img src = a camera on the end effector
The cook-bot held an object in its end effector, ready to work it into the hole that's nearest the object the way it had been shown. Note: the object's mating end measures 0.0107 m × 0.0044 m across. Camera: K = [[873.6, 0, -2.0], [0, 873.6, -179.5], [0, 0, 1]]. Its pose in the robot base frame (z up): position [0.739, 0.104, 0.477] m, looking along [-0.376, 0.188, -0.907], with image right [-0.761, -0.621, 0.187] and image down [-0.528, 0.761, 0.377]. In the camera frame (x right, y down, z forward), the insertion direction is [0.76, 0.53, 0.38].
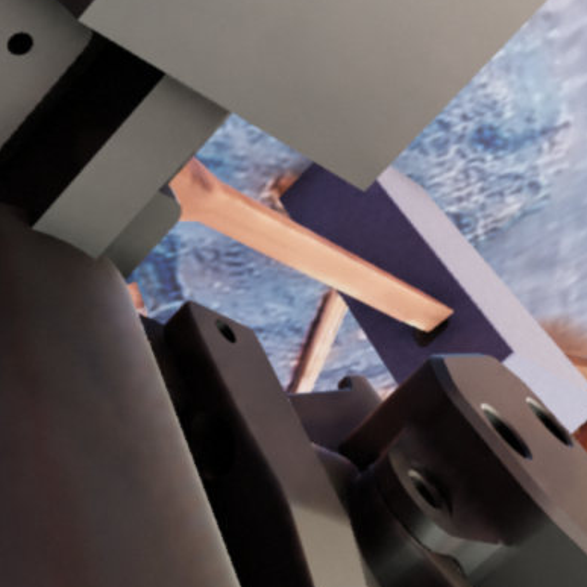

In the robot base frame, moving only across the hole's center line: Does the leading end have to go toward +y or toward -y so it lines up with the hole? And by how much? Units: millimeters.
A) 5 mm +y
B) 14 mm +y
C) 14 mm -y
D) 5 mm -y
A
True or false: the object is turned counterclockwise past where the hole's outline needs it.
False
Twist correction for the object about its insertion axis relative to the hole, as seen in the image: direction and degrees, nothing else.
counterclockwise 5°
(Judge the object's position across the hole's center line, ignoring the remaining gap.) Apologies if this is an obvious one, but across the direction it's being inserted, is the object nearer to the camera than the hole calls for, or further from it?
nearer
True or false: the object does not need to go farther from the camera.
False
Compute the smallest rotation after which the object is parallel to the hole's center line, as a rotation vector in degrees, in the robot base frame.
[0, 0, 0]
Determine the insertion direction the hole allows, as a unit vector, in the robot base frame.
[-1.00, 0.00, 0.00]
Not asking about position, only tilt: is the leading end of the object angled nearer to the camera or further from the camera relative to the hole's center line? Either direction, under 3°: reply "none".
none
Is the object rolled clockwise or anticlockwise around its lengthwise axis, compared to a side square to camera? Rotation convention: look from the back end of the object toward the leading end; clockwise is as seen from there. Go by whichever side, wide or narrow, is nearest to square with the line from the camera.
clockwise
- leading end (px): (440, 321)
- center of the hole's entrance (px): (431, 327)
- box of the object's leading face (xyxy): [426, 309, 453, 332]
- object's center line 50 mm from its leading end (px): (334, 263)
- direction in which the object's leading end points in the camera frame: [0.77, 0.53, 0.37]
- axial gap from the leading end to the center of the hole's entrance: 7 mm
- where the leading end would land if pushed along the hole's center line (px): (453, 328)
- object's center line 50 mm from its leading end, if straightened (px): (336, 264)
